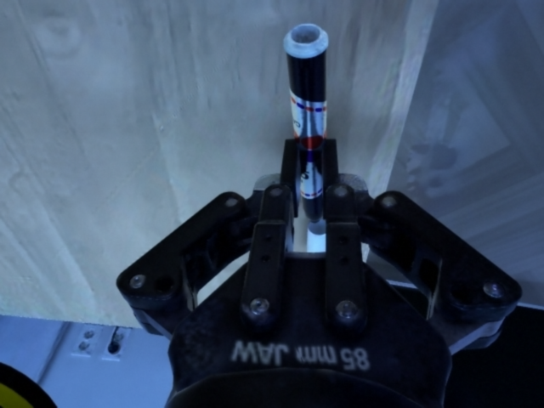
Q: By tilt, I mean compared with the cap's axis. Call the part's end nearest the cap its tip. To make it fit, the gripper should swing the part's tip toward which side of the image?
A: Left
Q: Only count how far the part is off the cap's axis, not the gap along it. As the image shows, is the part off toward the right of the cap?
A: No
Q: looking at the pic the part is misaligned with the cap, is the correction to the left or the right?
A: to the right
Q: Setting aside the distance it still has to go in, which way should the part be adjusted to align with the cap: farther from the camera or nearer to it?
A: Nearer
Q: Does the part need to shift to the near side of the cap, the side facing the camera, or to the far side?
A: near
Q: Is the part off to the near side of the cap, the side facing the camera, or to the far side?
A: far
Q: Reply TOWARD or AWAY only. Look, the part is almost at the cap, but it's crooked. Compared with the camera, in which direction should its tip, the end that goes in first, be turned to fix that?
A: TOWARD
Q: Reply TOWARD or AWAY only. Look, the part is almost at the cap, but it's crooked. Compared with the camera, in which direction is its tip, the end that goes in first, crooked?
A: AWAY
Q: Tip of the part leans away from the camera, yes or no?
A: Yes
